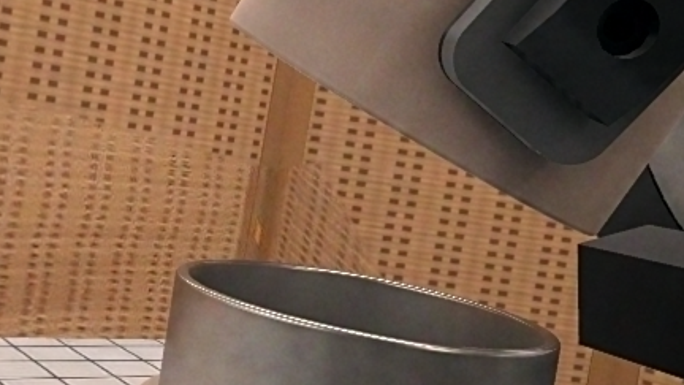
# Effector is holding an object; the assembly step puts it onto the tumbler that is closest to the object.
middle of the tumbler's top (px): [359, 297]
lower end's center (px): [403, 122]
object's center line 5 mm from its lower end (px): [420, 95]
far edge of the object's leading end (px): [407, 116]
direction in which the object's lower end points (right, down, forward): [-0.49, 0.85, 0.22]
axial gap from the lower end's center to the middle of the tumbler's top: 27 mm
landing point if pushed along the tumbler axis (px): [375, 293]
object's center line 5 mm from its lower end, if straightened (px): [408, 91]
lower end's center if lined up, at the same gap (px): [388, 119]

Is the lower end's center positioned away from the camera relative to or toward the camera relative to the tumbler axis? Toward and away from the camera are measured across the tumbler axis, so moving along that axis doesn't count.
away

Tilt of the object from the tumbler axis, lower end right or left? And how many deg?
left, 23°

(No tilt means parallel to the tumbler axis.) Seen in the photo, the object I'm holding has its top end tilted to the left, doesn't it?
No

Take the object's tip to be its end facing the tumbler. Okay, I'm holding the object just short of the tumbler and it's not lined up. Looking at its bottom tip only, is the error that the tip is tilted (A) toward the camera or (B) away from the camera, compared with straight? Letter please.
B

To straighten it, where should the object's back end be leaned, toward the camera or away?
It should be leaned away from the camera.
